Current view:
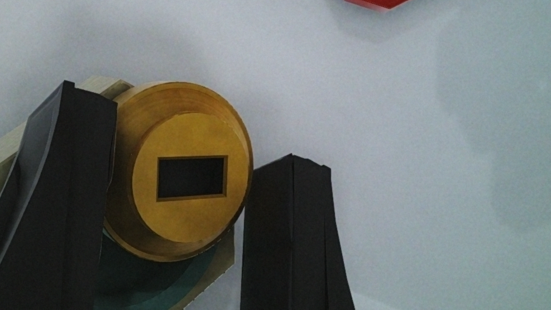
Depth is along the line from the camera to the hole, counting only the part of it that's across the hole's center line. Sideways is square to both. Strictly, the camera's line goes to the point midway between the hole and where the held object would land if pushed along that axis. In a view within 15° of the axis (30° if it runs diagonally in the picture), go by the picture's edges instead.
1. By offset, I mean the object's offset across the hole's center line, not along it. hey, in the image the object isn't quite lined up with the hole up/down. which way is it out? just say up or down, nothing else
up

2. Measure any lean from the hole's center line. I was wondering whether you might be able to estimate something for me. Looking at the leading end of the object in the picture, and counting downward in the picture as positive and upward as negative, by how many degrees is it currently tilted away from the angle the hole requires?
+2.2°
